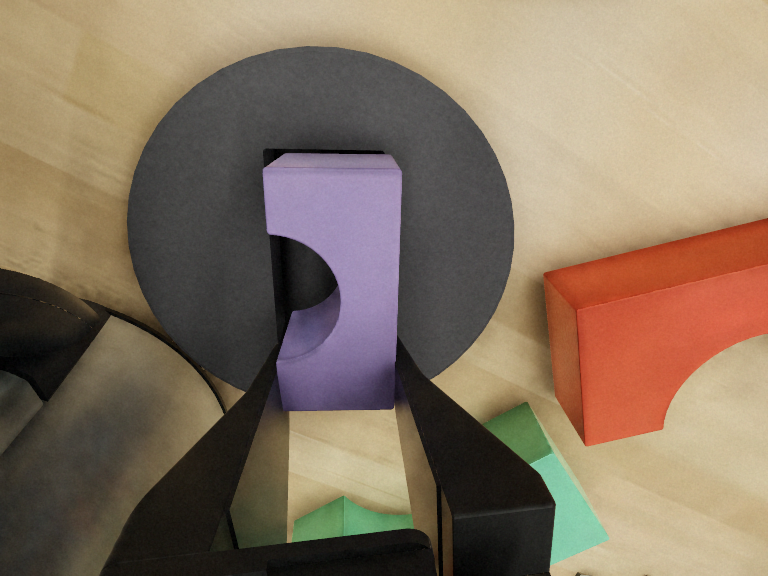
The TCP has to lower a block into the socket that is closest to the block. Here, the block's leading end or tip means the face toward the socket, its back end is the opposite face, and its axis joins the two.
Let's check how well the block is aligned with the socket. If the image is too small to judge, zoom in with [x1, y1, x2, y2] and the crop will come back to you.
[170, 80, 530, 440]
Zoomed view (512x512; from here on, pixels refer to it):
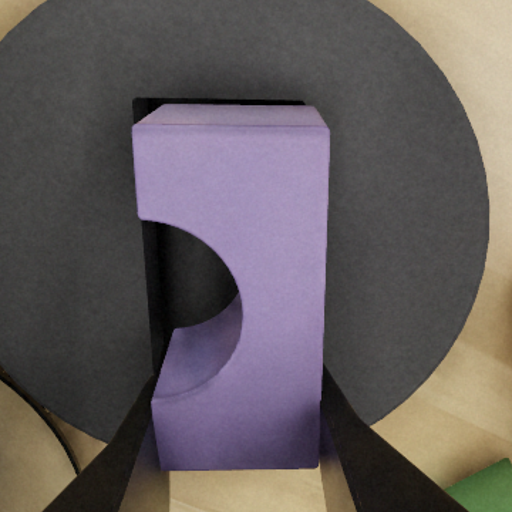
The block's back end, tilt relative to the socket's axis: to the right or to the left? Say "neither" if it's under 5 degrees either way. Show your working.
Leading end at (241, 258)
30 mm back along its center line: (236, 302)
If it were straight, that would be at (238, 312)
The difference has a component of 3.0 px to the left
At about 4.75 px/mm, that's 3.0 / 4.75 = 0.6 mm
Its back end leans asin(0.6 / 30) = 1° that way, so its leading end points to the right
=> neither
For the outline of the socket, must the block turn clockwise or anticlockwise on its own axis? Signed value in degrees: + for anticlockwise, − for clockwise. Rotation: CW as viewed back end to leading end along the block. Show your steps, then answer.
Across its leading end, its midline runs from (169, 257) to (312, 258)
Matched to the socket, that would run from (169, 257) to (312, 258)
So it's rolled about 0°
=> 0
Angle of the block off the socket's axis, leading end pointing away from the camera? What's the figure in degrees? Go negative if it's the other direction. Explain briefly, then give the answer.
Leading end at (241, 258)
30 mm back along its center line: (236, 302)
If it were straight, that would be at (238, 312)
The difference has a component of 9.4 px nearer to the camera
At about 4.23 px/mm, that's 9.4 / 4.23 = 2.2 mm
Its back end leans asin(2.2 / 30) = 4° that way, so its leading end points further from the camera
=> 4
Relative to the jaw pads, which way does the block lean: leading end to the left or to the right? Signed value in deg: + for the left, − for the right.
-2
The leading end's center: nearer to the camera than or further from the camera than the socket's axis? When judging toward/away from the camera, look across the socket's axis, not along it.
nearer
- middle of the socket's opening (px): (223, 255)
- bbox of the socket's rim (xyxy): [131, 97, 305, 384]
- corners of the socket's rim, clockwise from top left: (131, 97), (305, 100), (297, 383), (154, 384)
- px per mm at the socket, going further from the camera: 3.5
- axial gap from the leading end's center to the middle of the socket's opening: 6.3 mm
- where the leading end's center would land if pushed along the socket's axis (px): (241, 248)
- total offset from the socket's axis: 5.2 mm
